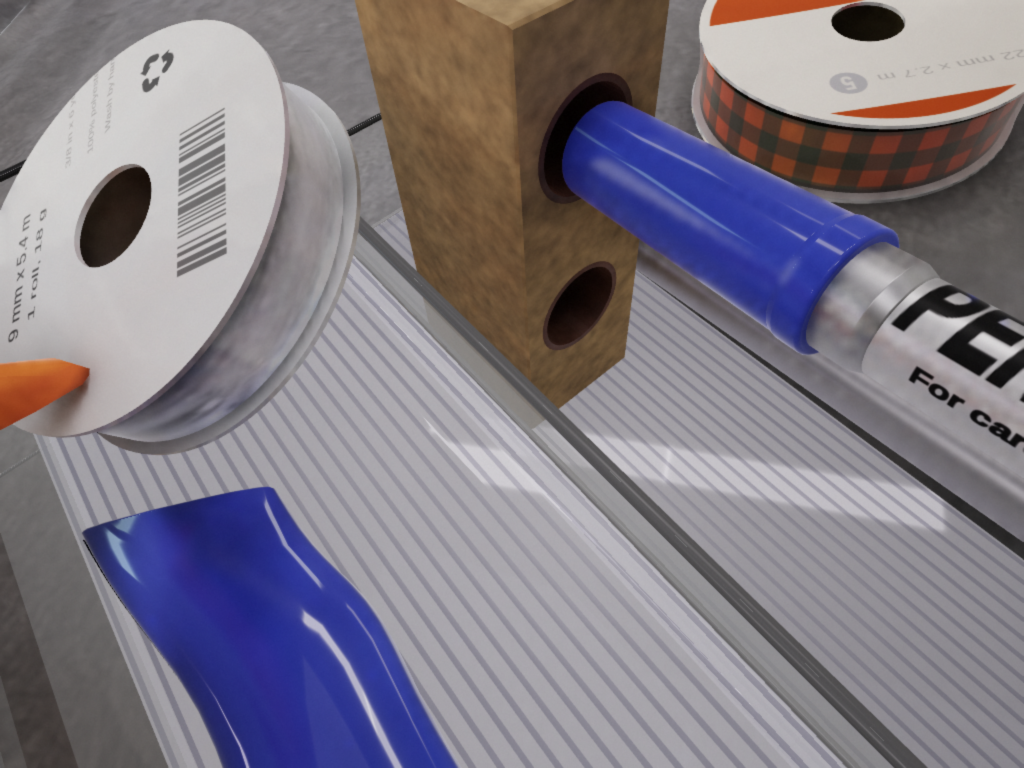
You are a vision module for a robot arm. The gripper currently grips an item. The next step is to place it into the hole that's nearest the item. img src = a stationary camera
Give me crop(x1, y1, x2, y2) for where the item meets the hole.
crop(440, 0, 960, 520)
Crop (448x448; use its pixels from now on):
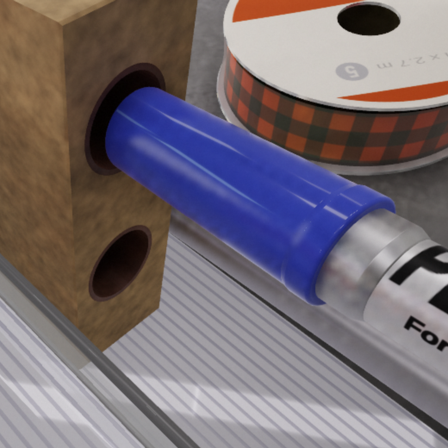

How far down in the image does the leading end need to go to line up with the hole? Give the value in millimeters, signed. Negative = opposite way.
-0.1

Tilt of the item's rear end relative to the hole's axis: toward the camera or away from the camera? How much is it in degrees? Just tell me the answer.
toward, 9 deg

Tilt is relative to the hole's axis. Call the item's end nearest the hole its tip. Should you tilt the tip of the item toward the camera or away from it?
toward
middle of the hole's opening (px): (126, 122)
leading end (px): (137, 128)
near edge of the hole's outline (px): (99, 106)
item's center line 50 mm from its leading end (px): (370, 266)
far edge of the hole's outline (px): (150, 135)
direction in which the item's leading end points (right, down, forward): [-0.55, -0.58, 0.60]
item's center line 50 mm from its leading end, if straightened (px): (385, 269)
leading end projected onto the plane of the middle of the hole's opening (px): (125, 122)
